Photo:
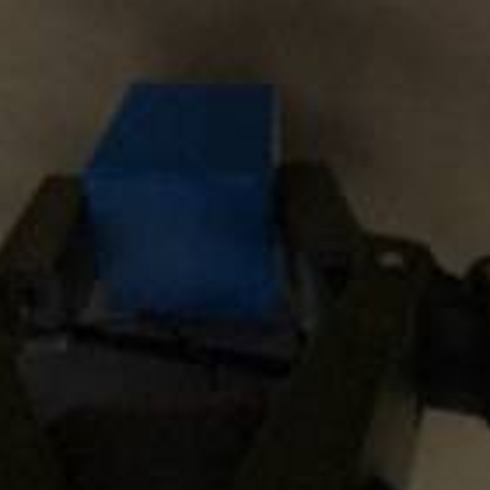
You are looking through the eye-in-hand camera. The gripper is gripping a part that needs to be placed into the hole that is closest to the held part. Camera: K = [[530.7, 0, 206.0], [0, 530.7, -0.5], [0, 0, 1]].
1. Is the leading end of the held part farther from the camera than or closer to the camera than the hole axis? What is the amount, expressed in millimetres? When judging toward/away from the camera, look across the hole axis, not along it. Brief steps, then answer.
Leading end at [202, 252], hole at [203, 255]
Gap along the axis ≈ 3.4 mm
Pushed straight in, it lands at [202, 260]
Its miss has a component of 4.8 px closer to the camera
Scale that way ≈ 2.36 px/mm
Offset = 4.8 / 2.36 = 2.0 mm
Final answer: closer, 2.0 mm
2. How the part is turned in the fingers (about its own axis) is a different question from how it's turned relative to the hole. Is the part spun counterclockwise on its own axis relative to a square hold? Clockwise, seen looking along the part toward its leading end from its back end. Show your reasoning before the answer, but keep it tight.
Across its leading end, its midline runs from [129, 247] to [278, 257]
Square in the fingers, that would run from [126, 258] to [277, 246]
So it's rolled about 10° clockwise
Final answer: no
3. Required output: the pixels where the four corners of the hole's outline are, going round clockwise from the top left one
[152, 198], [286, 211], [275, 335], [102, 310]
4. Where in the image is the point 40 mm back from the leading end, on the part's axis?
[192, 148]
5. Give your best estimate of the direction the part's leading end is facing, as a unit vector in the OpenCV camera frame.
[0.07, 0.94, 0.34]
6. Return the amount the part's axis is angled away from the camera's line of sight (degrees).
45°
